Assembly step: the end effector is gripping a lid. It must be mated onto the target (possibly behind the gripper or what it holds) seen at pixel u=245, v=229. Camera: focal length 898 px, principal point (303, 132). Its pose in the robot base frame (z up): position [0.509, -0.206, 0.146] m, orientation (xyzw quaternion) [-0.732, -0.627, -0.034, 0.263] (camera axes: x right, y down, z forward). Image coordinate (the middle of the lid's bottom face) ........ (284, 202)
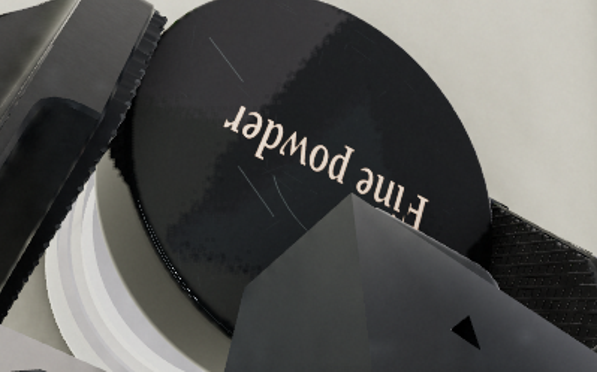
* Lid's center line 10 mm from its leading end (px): (323, 172)
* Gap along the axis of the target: 16.0 mm
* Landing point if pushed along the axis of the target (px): (245, 232)

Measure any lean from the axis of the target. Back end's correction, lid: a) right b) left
b

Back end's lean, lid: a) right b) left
a

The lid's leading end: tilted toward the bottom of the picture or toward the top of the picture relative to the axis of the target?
Down

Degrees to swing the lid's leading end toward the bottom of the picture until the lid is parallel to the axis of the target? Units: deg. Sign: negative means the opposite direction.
-7

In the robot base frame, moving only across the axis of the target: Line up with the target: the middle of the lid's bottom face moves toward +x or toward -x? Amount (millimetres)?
0.4 mm -x

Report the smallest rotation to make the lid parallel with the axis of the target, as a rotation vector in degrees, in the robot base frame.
[9, 5, 0]

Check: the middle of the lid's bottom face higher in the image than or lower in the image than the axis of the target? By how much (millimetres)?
0.4 mm lower

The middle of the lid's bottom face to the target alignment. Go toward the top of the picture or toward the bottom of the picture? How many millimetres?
0.4 mm up

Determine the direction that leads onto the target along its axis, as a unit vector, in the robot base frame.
[0.00, 0.00, -1.00]

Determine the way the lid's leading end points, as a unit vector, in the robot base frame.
[0.09, -0.16, -0.98]
